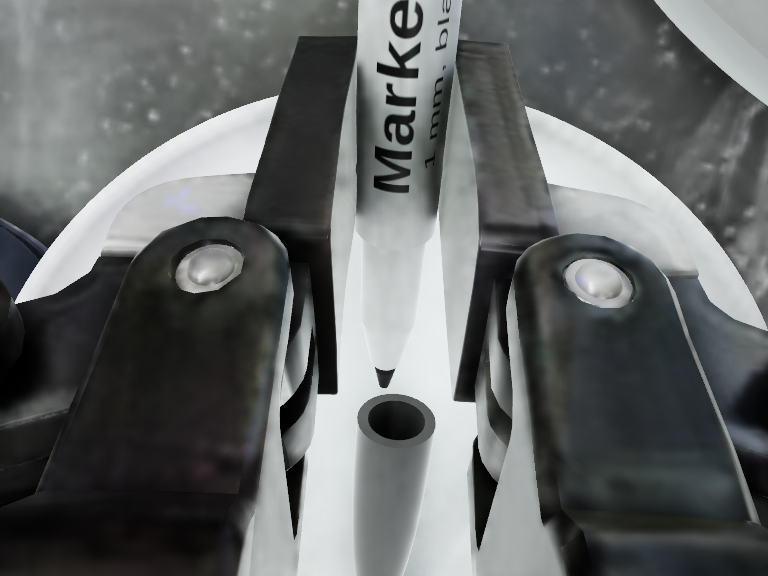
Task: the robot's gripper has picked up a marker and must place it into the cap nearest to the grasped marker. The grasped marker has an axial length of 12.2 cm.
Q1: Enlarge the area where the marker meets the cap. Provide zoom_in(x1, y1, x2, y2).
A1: zoom_in(260, 220, 510, 470)
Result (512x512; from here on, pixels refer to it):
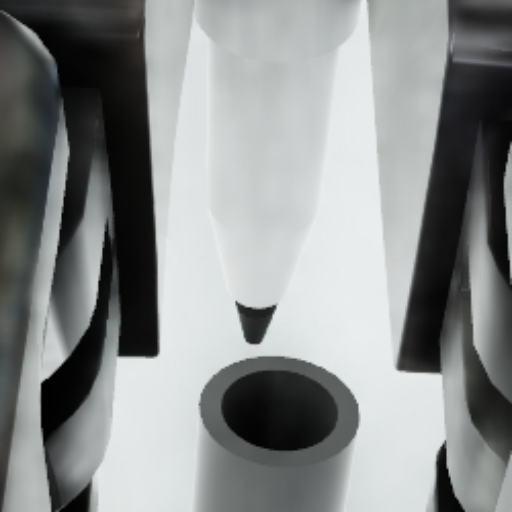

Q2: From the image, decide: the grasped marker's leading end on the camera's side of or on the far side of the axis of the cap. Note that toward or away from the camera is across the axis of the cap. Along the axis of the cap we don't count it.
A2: far side

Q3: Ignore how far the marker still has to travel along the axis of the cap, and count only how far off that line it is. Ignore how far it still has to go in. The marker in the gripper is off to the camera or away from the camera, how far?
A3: Away from the camera, 3.5 mm.

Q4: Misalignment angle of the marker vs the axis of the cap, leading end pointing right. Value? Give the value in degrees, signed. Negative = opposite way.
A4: 1

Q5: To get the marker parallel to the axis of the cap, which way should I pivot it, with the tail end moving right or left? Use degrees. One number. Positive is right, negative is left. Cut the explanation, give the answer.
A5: 1

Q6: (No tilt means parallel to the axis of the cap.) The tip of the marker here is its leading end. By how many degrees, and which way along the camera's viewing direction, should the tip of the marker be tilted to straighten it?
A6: 12° toward the camera

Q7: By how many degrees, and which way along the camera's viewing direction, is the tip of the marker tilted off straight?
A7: 12° away from the camera

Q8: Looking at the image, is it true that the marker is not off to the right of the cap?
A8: Yes

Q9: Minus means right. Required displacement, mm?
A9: -2.6 mm
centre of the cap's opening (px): (279, 409)
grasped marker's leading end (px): (253, 341)
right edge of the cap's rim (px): (338, 416)
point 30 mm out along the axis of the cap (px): (316, 88)
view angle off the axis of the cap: 48 deg
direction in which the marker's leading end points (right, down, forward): [-0.04, 0.71, 0.70]
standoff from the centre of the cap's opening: 3.8 mm
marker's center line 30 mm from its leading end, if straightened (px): (286, 12)
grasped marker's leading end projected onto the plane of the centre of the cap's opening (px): (250, 376)
